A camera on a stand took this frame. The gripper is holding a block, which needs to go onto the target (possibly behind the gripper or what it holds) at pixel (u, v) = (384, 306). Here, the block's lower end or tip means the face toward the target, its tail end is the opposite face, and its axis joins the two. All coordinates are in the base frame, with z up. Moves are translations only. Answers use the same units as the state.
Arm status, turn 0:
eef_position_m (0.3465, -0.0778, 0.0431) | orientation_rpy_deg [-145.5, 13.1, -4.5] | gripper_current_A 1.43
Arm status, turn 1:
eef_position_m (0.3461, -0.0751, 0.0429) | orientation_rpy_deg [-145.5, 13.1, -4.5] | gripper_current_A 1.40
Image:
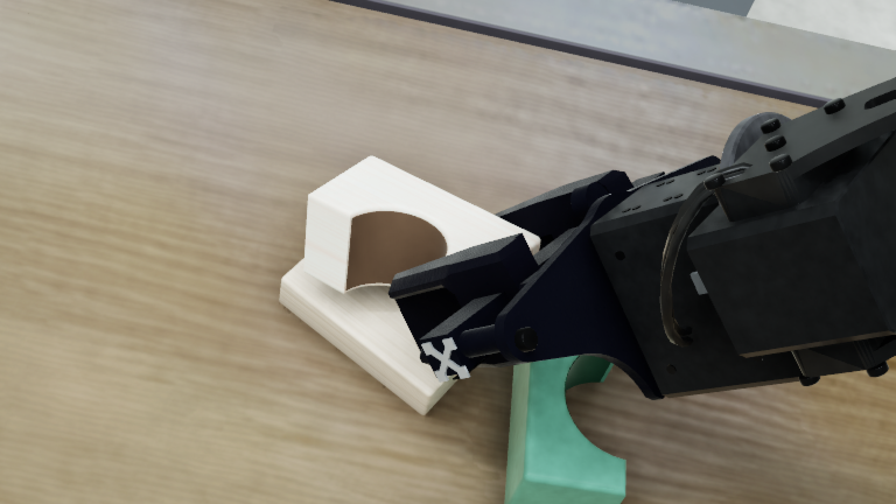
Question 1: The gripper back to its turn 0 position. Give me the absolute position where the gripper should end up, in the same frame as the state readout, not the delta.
(0.3465, -0.0778, 0.0431)

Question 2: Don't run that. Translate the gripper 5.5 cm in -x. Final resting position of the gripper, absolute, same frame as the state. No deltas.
(0.2911, -0.0751, 0.0429)
